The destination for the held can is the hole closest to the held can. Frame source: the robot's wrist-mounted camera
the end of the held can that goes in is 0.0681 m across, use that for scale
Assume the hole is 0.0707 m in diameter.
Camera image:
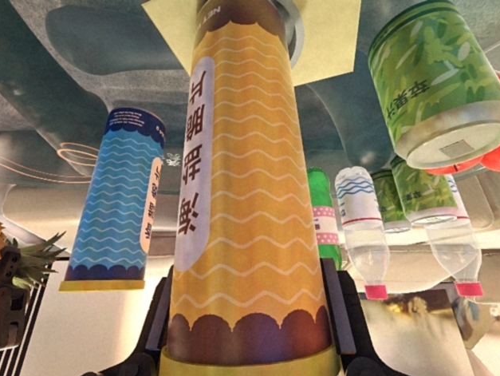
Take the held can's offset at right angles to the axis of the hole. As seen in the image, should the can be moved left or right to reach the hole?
Right
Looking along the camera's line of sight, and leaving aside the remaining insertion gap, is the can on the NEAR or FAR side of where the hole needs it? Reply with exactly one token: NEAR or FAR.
NEAR
